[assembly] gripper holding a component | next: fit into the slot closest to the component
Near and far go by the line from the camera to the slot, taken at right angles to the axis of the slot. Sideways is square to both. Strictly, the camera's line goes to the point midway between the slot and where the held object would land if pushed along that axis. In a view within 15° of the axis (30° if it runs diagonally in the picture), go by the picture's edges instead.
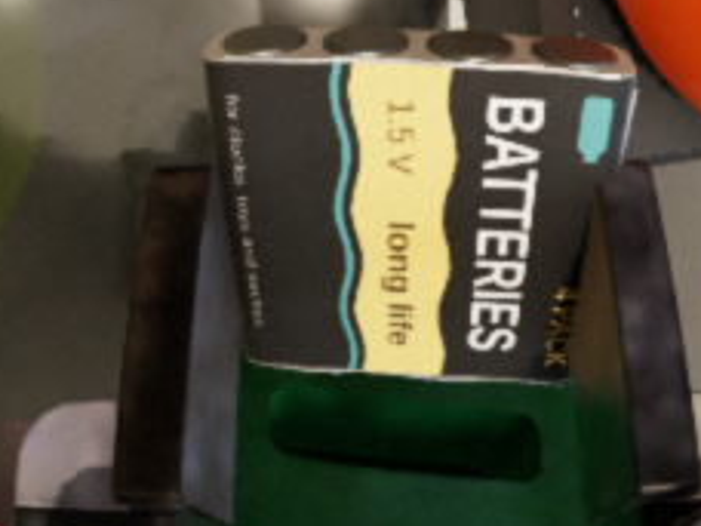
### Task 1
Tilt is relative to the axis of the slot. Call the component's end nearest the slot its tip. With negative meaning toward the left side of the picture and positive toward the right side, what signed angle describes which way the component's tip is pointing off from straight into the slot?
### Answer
+20°
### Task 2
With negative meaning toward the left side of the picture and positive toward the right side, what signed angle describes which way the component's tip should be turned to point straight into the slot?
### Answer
-20°
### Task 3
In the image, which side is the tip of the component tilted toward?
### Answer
Right
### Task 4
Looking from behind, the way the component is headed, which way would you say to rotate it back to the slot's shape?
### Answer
Counterclockwise.
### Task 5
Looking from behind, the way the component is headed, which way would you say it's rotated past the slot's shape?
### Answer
Clockwise.
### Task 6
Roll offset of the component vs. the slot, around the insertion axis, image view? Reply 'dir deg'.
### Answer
cw 6
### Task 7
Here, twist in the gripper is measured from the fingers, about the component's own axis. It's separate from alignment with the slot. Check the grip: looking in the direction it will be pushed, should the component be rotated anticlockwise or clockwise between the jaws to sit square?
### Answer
It should be rotated anticlockwise between the jaws.
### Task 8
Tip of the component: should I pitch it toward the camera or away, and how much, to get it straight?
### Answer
Away, 9°
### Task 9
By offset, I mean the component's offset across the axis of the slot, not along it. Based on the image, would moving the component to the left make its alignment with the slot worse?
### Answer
Yes
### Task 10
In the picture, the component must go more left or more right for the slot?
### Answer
More right
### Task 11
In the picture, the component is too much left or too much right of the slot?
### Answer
Too much left
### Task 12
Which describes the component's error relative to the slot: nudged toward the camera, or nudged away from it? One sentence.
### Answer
It's nudged toward the camera.
